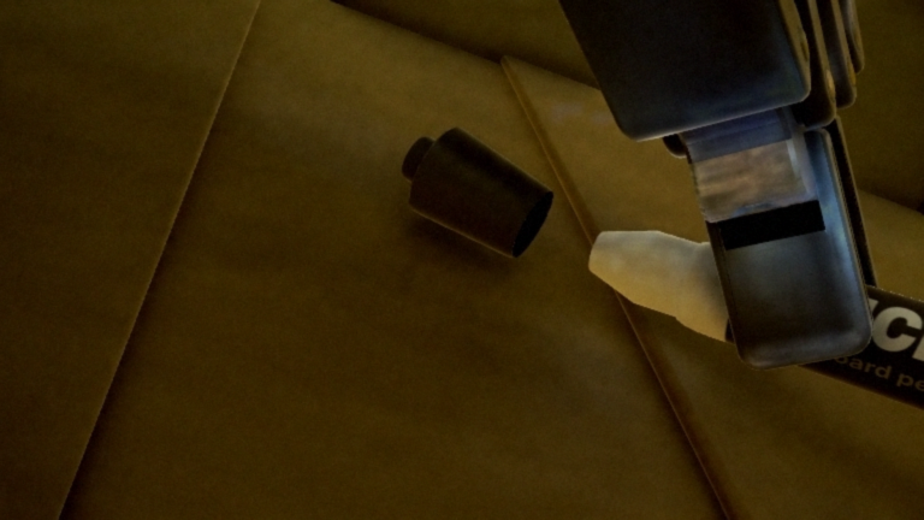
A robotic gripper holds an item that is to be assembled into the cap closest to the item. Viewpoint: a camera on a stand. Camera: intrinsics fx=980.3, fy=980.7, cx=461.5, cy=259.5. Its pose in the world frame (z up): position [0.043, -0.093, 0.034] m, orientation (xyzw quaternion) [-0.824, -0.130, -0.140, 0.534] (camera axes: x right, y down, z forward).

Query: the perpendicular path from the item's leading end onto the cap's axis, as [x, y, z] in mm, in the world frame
[-2.3, -5.4, 0.3]
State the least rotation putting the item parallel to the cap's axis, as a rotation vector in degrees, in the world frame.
[5, 12, 3]
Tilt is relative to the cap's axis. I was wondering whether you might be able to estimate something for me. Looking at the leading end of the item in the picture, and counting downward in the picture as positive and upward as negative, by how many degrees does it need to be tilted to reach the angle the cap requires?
-12°
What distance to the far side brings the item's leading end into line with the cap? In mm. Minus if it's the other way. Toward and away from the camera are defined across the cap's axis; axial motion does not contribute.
-5.6
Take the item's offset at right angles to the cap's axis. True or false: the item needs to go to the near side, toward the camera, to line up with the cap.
True
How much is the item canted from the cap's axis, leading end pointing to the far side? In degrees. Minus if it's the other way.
7
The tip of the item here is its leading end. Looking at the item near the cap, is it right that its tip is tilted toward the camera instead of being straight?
No
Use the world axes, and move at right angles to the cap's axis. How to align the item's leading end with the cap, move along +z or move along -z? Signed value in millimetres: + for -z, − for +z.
-0.3
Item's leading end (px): [597, 251]
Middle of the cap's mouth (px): [531, 224]
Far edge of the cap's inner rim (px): [539, 228]
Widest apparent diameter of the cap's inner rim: 76 px
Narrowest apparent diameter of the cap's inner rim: 18 px
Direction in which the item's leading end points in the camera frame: [-0.87, -0.30, 0.40]
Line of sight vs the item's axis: 74°
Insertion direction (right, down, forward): [-0.82, -0.50, 0.27]
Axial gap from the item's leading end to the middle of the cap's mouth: 12.7 mm
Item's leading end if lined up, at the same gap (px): [588, 256]
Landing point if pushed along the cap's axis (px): [541, 219]
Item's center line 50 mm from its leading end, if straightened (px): [836, 388]
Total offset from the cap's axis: 5.9 mm
